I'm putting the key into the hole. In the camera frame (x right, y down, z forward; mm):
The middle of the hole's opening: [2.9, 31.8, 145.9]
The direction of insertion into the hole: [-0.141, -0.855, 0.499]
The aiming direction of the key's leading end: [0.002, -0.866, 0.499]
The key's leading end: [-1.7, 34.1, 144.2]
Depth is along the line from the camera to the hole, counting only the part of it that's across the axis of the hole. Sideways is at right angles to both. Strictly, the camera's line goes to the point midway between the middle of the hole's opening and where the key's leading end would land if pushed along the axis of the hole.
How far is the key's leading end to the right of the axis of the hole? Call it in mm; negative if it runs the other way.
-5
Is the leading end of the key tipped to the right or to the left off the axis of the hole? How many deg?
right, 8°
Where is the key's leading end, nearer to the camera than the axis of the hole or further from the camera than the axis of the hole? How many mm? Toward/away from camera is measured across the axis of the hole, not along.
nearer, 1 mm
